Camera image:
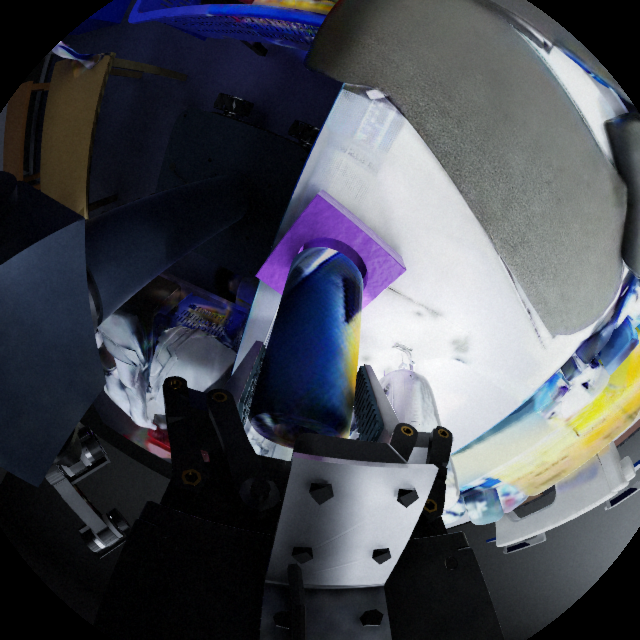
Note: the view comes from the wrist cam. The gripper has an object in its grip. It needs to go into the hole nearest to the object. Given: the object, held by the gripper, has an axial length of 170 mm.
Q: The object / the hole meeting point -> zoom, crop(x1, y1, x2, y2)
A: crop(220, 230, 480, 490)
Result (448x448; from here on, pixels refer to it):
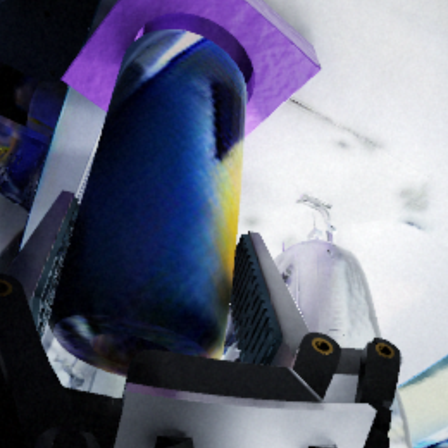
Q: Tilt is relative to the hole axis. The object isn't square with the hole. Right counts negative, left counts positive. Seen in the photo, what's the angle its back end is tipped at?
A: -4°
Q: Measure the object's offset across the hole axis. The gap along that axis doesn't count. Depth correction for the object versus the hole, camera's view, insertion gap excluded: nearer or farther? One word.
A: nearer
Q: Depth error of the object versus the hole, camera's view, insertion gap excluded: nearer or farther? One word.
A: farther
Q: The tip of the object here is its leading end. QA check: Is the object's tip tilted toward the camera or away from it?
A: The tip is tilted 4° toward the camera.
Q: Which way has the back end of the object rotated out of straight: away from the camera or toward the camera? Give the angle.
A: Away from the camera, 4°
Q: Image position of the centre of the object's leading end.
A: [185, 80]
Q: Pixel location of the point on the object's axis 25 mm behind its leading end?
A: [182, 103]
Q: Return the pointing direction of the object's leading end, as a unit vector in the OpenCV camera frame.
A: [0.08, -0.63, 0.77]
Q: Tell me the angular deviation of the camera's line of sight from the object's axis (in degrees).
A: 30
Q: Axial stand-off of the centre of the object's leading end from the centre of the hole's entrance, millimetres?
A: Hard to tell from this far: probably 0 to 22 mm. A closer look would settle it.
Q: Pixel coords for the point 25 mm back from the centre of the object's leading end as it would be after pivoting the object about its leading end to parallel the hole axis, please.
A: [179, 100]
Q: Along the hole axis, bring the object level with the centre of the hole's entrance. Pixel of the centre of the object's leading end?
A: [187, 73]
